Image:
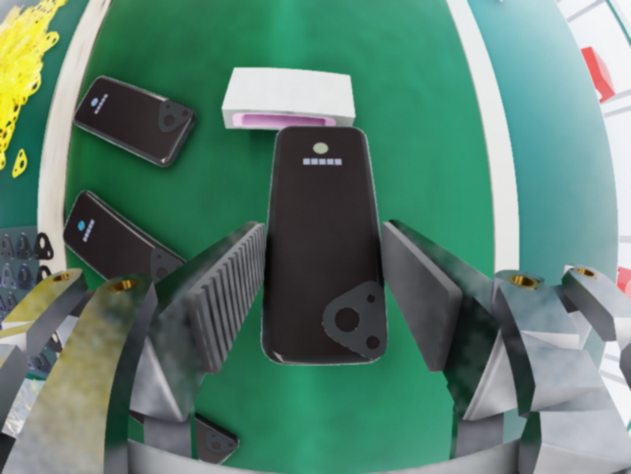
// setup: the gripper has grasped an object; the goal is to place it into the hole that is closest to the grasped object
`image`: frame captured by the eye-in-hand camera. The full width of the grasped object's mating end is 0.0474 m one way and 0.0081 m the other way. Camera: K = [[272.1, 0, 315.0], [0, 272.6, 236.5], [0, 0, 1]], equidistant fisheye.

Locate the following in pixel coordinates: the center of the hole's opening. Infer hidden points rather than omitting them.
[284, 121]
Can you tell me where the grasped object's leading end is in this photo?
[321, 128]
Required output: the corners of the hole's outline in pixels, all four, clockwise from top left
[240, 113], [328, 118], [325, 129], [241, 125]
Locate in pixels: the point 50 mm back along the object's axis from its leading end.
[323, 209]
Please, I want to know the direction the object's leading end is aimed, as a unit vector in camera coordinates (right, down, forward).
[-0.01, -0.92, 0.40]
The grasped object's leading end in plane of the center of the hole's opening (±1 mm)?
No
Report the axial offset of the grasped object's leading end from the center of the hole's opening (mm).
8.2 mm
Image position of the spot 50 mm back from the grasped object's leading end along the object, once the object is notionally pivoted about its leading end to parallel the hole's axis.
[322, 213]
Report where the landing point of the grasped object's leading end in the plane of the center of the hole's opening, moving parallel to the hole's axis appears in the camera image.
[320, 117]
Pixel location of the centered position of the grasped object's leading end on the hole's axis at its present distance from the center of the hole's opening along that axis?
[283, 131]
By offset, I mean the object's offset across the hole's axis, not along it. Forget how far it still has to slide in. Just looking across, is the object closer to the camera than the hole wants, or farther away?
closer
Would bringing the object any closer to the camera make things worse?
Yes
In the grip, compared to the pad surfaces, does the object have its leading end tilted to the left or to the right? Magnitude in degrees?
0 deg
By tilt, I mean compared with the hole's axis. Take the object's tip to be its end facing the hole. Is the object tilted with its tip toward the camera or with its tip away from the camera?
It's tilted 5° with its tip away from the camera.
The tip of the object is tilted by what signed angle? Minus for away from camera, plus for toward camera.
-5°
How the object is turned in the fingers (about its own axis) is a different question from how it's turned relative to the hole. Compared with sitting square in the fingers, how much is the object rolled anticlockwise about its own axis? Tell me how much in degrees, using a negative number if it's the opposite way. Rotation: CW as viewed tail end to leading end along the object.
-2
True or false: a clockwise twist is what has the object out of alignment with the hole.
False
